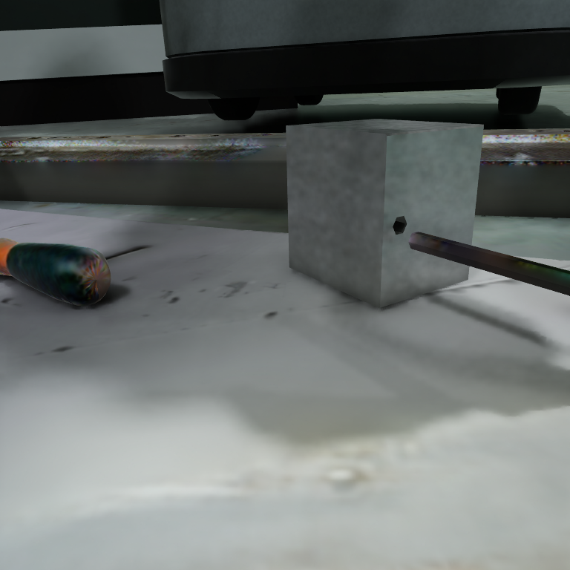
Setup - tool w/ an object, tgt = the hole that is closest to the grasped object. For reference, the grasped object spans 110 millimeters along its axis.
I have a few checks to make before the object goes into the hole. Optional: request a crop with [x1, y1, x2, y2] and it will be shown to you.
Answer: [360, 180, 480, 300]
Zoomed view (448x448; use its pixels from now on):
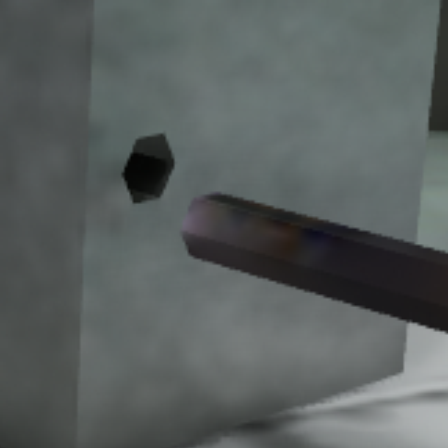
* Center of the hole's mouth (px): (149, 168)
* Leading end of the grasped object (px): (202, 224)
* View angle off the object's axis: 50°
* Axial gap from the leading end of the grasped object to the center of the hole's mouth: 6.5 mm
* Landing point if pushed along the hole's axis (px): (144, 207)
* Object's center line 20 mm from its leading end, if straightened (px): (407, 283)
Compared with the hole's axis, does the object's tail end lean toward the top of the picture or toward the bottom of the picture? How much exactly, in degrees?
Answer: 0°
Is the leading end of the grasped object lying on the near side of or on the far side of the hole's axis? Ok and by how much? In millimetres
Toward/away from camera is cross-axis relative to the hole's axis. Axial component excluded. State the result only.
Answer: Far side, 0.9 mm
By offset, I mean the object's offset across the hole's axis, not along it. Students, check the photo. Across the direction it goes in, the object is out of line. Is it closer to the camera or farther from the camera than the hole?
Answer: Farther
